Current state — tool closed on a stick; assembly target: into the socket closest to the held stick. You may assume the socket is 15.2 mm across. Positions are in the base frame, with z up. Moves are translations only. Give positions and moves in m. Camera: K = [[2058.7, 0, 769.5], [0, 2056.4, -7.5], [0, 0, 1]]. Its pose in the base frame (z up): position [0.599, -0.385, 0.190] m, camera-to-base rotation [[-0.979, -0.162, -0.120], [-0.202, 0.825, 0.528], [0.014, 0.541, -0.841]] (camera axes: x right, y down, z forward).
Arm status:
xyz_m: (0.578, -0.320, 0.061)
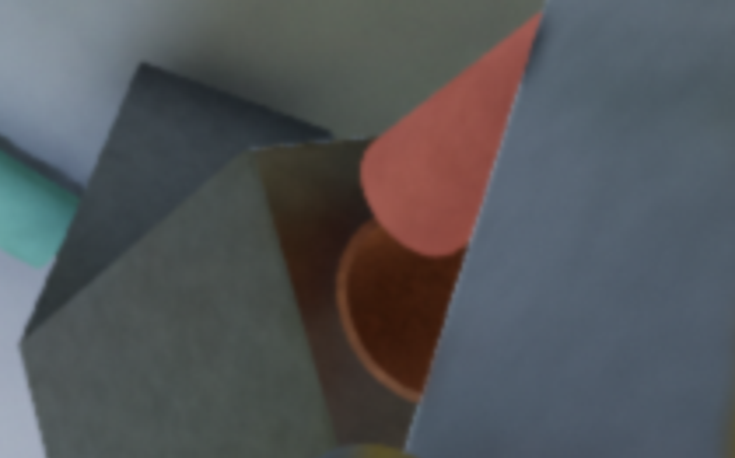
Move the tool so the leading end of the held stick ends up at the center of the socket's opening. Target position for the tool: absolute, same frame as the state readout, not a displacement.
(0.575, -0.311, 0.063)
